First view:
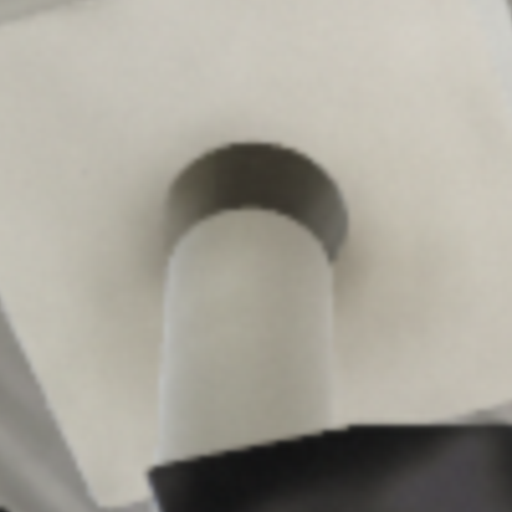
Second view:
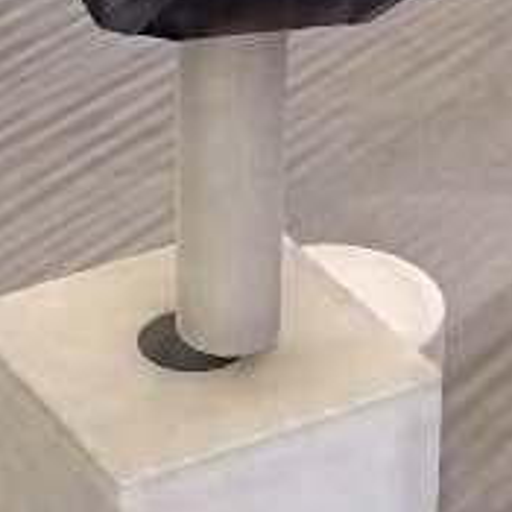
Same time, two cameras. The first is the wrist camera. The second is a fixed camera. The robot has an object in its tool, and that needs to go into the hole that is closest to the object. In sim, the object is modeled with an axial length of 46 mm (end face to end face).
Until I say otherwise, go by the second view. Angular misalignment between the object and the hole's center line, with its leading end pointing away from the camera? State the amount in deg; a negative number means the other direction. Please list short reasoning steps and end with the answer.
Leading end at [228, 330]
20 mm back along its center line: [230, 113]
If it were straight, that would be at [225, 112]
The difference has a component of 0.9 px toward the camera
At about 6.14 px/mm, that's 0.9 / 6.14 = 0.1 mm
Its back end leans asin(0.1 / 20) = 0° that way
So: 0
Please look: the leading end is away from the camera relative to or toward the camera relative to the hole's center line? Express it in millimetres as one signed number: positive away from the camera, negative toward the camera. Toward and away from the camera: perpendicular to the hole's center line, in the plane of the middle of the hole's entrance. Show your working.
The second view: leading end at [228, 330], hole at [193, 339]
The first view: leading end at [249, 273], hole at [254, 220]
Let g be the gap along the axis, d the offset away from the second view's camera, and s the offset to the right in the second view
s ≈ 2.9 mm
In the second view it looks 0.7 mm out along the axis: 0.84 g + 0.54 d = 0.7
In the first view it looks -0.3 mm across the axis (right is positive): 0.98 d - 0.18 s = -0.3
Solving: g = 0.7 mm, d = 0.2 mm
So: +0.2
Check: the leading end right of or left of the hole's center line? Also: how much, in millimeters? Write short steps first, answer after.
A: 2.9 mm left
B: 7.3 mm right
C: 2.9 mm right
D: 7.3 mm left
Leading end at [228, 330], hole at [193, 339]
Gap along the axis ≈ 0.7 mm
Pushed straight in, it lands at [228, 337]
Its miss has a component of 34.9 px right
Scale that way ≈ 12.14 px/mm
Offset = 34.9 / 12.14 = 2.9 mm
So: C
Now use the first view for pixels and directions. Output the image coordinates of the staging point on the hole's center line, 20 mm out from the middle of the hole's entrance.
[255, 443]
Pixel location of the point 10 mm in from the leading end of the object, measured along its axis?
[247, 384]
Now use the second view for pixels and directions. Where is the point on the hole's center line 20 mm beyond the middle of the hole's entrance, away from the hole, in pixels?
[188, 121]
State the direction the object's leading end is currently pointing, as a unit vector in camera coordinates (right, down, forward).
[-0.06, 0.77, 0.64]
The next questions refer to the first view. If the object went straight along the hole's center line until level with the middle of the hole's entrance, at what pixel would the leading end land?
[249, 266]
